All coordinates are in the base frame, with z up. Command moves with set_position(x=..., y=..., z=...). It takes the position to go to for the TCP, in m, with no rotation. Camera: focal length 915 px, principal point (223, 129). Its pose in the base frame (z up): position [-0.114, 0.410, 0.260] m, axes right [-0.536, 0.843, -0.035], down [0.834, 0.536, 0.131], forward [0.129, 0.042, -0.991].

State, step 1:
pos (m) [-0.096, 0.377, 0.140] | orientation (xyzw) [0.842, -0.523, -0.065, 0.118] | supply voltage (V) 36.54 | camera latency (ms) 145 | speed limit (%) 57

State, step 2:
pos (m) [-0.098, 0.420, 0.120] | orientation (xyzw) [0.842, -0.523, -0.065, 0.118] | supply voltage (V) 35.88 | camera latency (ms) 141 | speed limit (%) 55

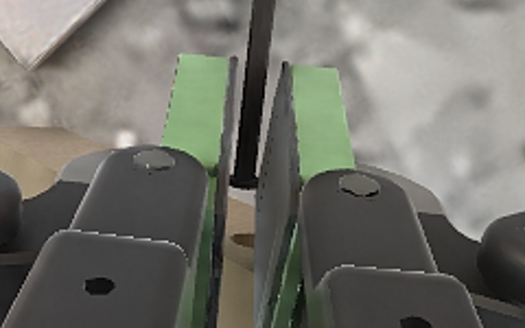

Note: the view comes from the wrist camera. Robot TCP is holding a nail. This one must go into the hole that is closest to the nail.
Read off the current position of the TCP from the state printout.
[-0.098, 0.420, 0.120]

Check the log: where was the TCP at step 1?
[-0.096, 0.377, 0.140]

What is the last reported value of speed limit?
55%
